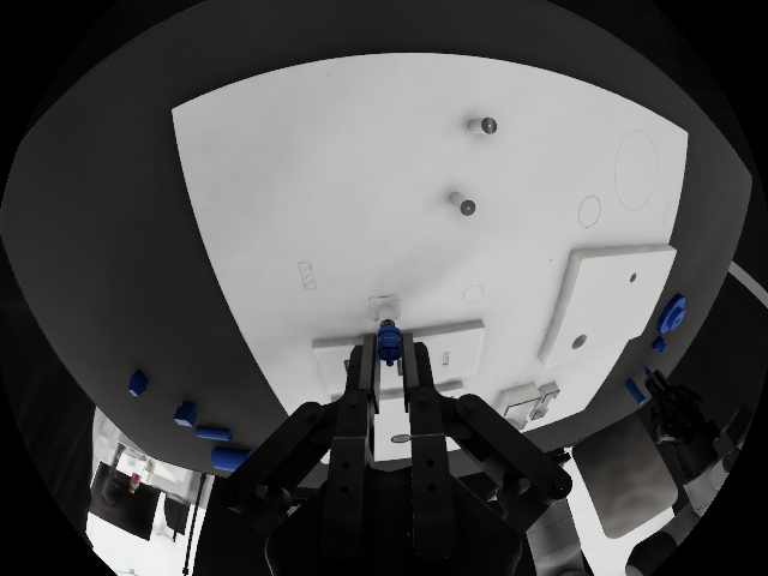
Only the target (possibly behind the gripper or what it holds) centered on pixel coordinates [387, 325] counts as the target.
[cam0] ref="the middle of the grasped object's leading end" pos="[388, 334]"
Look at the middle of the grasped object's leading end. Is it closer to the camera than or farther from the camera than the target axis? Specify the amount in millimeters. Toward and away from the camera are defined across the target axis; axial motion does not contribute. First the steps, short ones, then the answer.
Leading end at [388, 334], target at [387, 325]
Gap along the axis ≈ 1.6 mm
Pushed straight on, it lands at [388, 332]
Its miss has a component of 6.6 px farther from the camera
Scale that way ≈ 1.32 px/mm
Offset = 6.6 / 1.32 = 5.0 mm
Answer: Farther, 5.0 mm
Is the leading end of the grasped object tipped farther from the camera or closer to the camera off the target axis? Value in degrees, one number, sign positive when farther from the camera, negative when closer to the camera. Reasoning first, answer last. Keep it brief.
If it were straight, the grasped object would be seen about 42° from end-on
It's seen about 46° from end-on
Its back end leans 46 - 42 = 4° farther from the camera, so its leading end points closer to the camera
Answer: -4
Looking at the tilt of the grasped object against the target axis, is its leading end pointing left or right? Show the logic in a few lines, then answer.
Leading end at [388, 334]
20 mm back along its center line: [389, 361]
If it were straight, that would be at [392, 359]
The difference has a component of 3.3 px left
At about 1.94 px/mm, that's 3.3 / 1.94 = 1.7 mm
Its back end leans asin(1.7 / 20) = 5° that way, so its leading end points right
Answer: Right
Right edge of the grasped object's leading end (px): [401, 333]
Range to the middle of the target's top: 15.2 cm
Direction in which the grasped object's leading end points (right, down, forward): [0.00, -0.59, 0.81]
